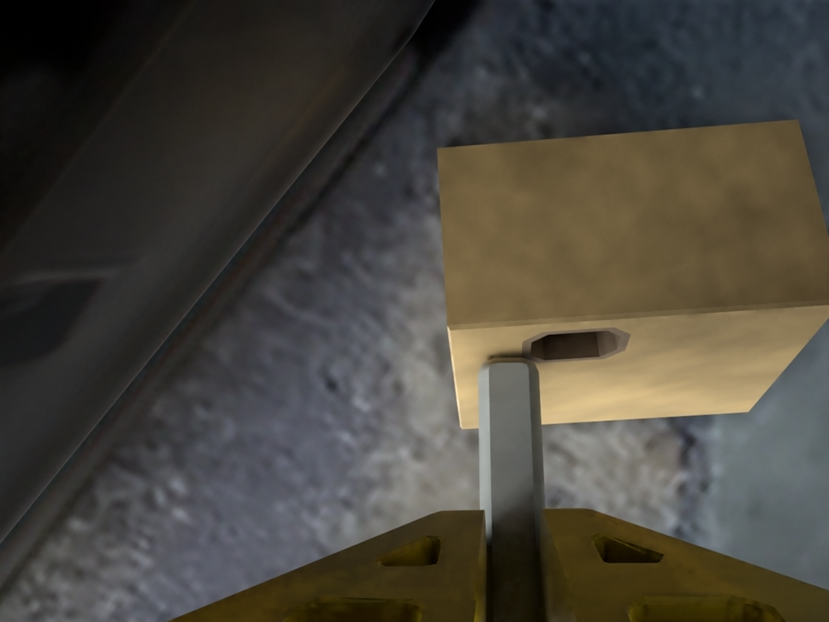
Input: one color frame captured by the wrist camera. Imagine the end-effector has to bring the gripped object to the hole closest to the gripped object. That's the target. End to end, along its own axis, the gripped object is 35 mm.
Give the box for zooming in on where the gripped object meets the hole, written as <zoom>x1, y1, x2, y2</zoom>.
<zoom>390, 290, 720, 620</zoom>
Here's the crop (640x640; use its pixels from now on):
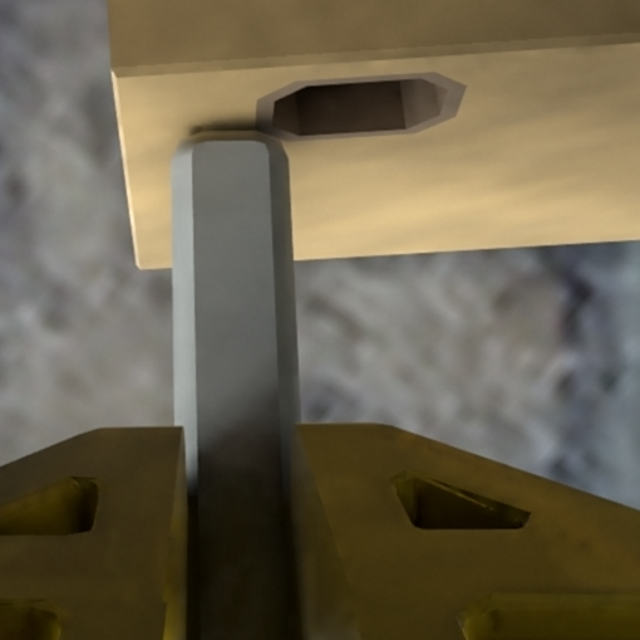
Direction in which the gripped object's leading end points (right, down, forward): [0.02, -0.88, 0.47]
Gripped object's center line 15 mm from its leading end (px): (235, 373)
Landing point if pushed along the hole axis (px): (228, 132)
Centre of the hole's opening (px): (358, 108)
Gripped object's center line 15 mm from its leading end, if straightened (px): (249, 378)
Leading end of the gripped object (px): (228, 139)
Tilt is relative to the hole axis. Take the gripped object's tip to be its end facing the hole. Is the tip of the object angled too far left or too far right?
Too far right
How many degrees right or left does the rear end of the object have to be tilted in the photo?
2.7° right.
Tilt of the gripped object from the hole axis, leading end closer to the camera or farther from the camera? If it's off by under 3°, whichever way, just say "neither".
Farther
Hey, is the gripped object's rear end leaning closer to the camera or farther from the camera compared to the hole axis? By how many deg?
4.1° closer
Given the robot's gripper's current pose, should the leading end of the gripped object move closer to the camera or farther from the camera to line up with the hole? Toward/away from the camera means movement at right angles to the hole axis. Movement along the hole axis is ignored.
Closer
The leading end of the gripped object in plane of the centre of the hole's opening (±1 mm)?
Yes
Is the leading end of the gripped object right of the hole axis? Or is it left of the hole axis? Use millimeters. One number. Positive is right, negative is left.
-8.1
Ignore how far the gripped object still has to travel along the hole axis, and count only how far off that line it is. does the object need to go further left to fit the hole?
no
